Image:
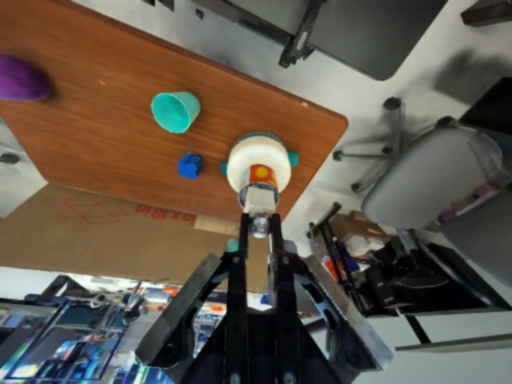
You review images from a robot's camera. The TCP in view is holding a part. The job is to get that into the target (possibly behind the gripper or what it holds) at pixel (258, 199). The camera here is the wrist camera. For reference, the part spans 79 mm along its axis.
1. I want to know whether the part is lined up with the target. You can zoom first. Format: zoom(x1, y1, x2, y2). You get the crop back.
zoom(190, 150, 360, 320)
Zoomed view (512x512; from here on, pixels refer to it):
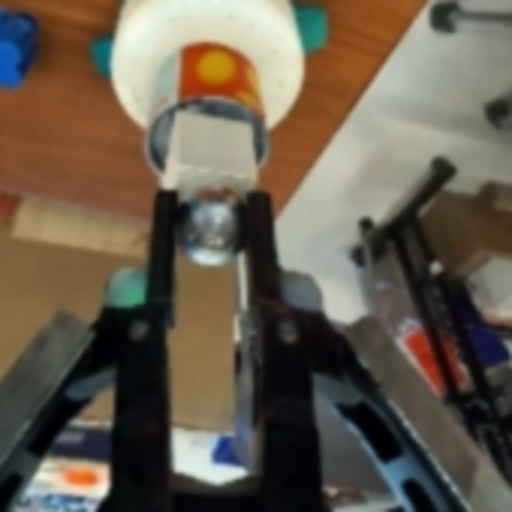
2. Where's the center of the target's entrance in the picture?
(206, 149)
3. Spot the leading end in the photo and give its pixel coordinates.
(206, 150)
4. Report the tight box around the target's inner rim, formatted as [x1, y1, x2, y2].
[150, 104, 262, 187]
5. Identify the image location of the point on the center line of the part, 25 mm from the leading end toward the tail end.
(208, 172)
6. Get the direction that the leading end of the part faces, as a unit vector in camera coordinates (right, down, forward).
[-0.01, -0.33, 0.95]
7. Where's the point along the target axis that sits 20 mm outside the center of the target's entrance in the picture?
(206, 177)
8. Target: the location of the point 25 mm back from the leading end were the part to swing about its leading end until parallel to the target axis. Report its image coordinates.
(207, 189)
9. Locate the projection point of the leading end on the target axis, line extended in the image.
(206, 168)
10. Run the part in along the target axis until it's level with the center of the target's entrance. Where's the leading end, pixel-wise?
(206, 131)
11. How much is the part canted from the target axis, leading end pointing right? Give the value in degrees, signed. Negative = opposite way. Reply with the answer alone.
-1
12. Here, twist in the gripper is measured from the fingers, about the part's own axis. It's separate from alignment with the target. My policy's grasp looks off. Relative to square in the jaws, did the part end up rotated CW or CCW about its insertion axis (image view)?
CW
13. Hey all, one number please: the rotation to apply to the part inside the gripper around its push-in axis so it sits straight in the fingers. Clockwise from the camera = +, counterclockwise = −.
-10°
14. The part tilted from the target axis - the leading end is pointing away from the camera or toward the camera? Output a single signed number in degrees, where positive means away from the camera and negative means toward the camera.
21
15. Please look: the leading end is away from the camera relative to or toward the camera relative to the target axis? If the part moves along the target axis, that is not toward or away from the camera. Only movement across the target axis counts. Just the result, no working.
Toward
